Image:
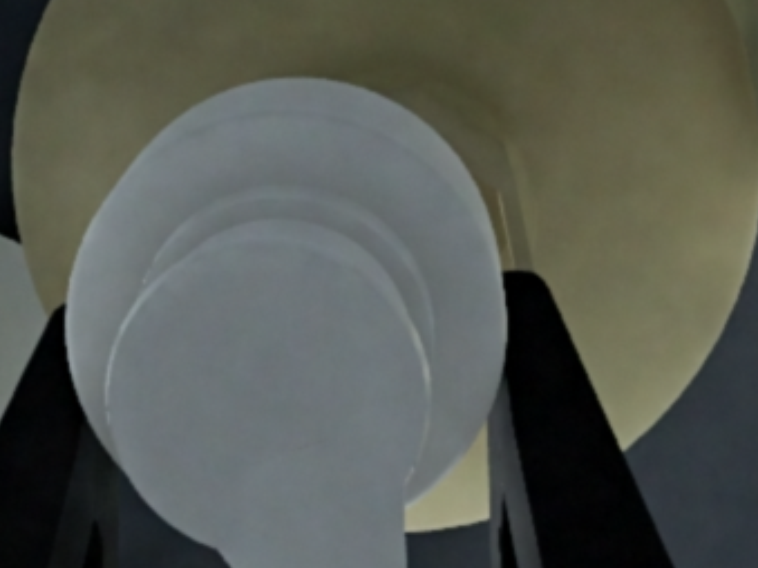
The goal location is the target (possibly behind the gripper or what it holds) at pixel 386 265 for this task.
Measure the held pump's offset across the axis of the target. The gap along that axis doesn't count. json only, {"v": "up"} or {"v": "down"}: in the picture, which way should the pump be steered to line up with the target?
{"v": "down"}

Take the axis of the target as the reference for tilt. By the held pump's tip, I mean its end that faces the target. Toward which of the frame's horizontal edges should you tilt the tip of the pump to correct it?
Toward the top edge

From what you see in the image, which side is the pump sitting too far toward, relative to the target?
The left
